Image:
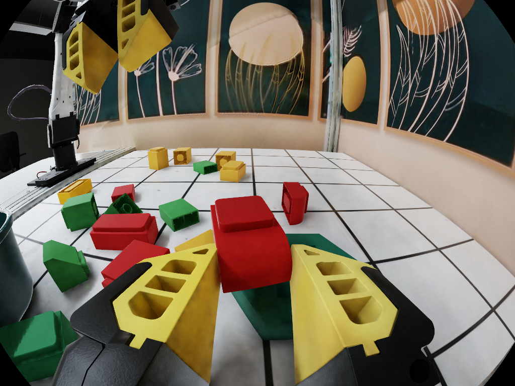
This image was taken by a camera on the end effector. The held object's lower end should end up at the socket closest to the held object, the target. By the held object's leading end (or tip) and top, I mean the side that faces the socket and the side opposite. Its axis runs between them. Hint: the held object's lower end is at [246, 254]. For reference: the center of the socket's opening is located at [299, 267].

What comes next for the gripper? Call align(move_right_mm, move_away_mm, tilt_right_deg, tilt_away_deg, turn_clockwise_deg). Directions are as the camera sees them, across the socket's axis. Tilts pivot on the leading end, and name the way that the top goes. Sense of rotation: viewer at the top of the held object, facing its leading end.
align(32.1, 17.0, 0, 1, 16)

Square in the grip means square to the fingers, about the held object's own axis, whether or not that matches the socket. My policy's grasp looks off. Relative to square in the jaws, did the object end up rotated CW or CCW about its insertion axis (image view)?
CCW

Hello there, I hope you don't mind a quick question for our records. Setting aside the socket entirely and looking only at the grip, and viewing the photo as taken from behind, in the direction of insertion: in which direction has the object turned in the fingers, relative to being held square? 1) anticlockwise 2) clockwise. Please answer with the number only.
1

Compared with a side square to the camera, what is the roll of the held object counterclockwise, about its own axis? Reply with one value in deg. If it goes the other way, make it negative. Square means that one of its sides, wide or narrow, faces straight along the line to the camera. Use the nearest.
12.6

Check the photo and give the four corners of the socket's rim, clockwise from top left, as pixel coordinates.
[272, 245], [315, 245], [333, 294], [277, 297]

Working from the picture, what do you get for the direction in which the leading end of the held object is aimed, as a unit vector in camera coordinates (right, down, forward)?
[-0.02, 0.91, 0.41]

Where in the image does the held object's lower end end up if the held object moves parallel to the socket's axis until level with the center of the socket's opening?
[246, 281]
